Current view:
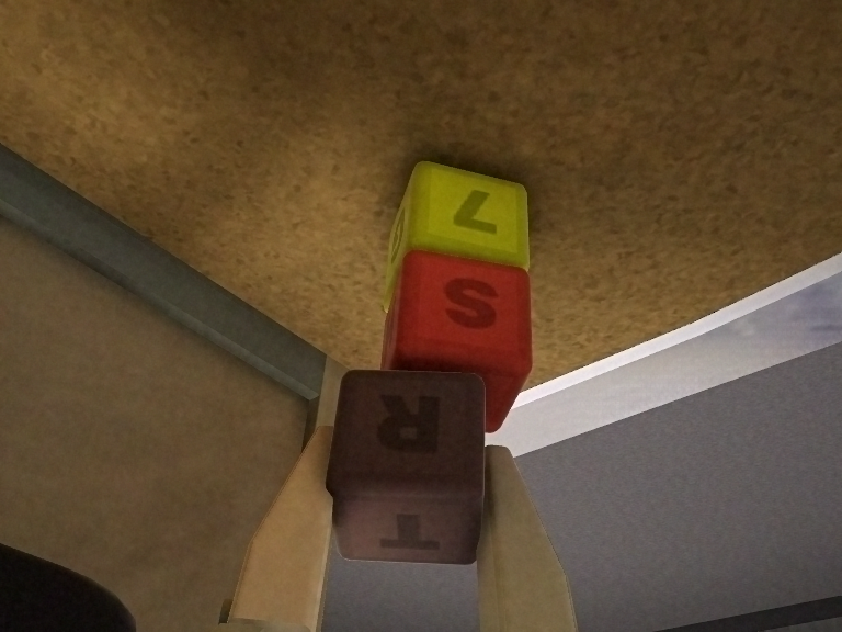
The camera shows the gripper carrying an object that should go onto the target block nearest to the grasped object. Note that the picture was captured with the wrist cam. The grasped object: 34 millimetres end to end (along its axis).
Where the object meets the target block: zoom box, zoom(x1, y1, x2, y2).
zoom(270, 220, 650, 600)
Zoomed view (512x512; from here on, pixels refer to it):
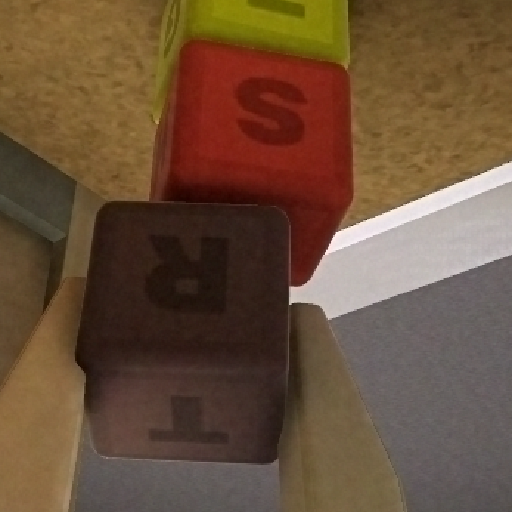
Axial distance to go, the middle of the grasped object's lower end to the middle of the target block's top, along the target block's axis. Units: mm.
4.1 mm
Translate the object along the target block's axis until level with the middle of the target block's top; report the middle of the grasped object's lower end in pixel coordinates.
(196, 234)
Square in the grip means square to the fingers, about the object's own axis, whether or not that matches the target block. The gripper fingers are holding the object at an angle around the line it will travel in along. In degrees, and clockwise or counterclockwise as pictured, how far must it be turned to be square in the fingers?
8 degrees, clockwise
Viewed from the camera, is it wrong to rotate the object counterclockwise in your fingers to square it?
Yes
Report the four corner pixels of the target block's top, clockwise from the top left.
(175, 177), (352, 205), (304, 292), (146, 268)
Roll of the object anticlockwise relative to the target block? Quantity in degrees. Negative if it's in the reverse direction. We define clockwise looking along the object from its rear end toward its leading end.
13
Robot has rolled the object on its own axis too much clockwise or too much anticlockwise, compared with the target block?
anticlockwise
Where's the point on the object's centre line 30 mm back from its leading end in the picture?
(184, 397)
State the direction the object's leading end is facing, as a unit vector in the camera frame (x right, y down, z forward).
[0.06, -0.73, 0.68]
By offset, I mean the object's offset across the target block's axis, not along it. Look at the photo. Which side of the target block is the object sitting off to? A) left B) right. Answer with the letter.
A
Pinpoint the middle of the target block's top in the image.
(244, 238)
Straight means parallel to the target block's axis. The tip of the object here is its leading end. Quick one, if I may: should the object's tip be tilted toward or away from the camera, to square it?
Toward
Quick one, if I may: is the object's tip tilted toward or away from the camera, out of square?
Away
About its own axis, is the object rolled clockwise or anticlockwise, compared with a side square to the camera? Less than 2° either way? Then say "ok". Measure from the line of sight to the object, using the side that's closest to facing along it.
Anticlockwise
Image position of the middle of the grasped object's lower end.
(195, 253)
